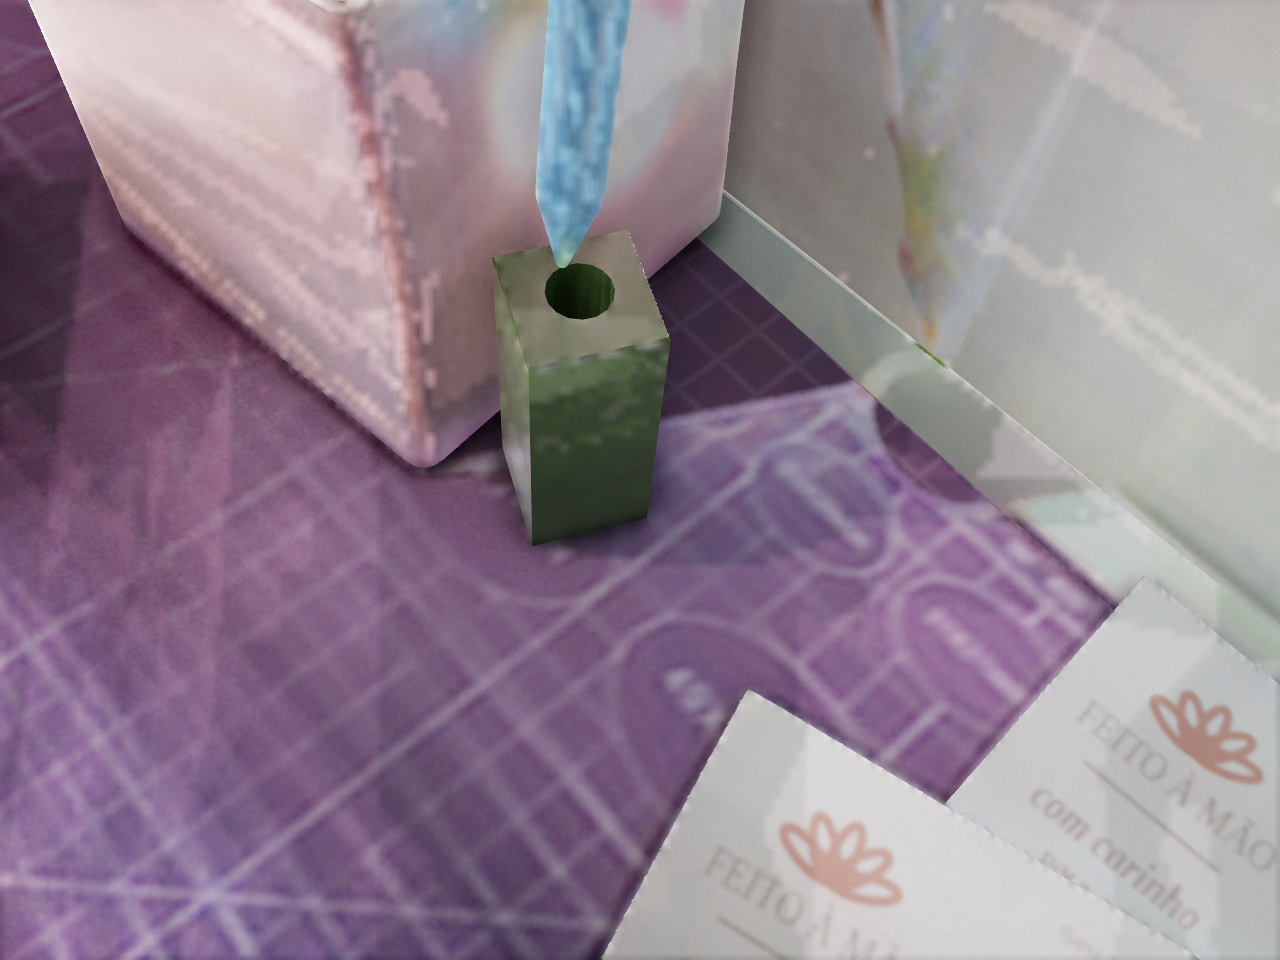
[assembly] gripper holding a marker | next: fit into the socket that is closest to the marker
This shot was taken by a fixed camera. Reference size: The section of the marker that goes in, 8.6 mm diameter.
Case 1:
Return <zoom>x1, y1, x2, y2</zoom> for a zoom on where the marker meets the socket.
<zoom>440, 140, 720, 420</zoom>
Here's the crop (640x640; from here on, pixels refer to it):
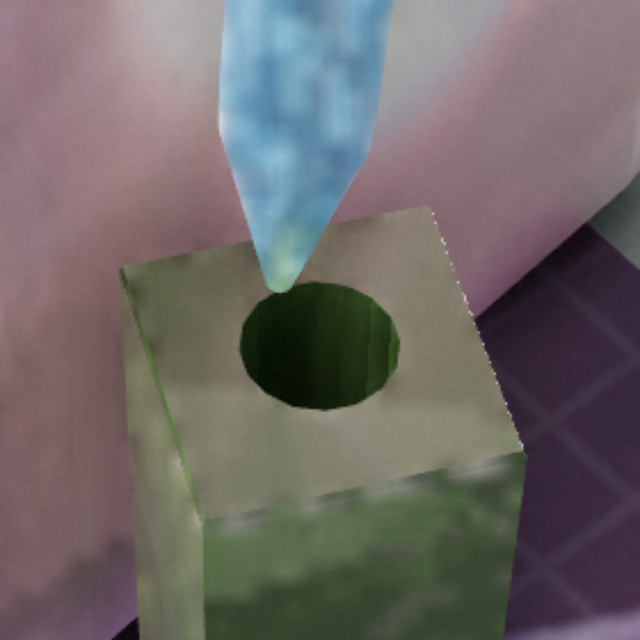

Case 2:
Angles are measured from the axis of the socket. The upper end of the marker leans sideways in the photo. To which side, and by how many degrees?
Right, 3°

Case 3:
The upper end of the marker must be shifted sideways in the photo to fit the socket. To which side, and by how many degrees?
Left, 3°

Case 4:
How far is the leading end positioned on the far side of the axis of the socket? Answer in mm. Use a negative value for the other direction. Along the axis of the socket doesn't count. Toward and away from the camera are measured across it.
1

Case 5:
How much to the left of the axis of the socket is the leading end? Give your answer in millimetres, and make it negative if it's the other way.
3

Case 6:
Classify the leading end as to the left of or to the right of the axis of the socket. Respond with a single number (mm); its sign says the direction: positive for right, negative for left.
-3

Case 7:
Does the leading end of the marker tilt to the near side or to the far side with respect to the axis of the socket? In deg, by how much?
2 deg to the far side

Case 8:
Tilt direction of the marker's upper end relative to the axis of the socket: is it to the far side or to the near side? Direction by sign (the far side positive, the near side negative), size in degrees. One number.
-2
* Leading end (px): (279, 281)
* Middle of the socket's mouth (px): (319, 345)
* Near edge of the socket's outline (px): (318, 411)
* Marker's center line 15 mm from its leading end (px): (297, 117)
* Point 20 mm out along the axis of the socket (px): (327, 120)
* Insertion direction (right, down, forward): [-0.06, 0.50, 0.87]
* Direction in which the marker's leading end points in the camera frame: [-0.12, 0.46, 0.88]
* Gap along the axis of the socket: 5 mm
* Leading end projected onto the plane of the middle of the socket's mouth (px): (278, 334)
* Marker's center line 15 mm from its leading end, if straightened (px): (281, 108)
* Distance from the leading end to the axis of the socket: 3 mm
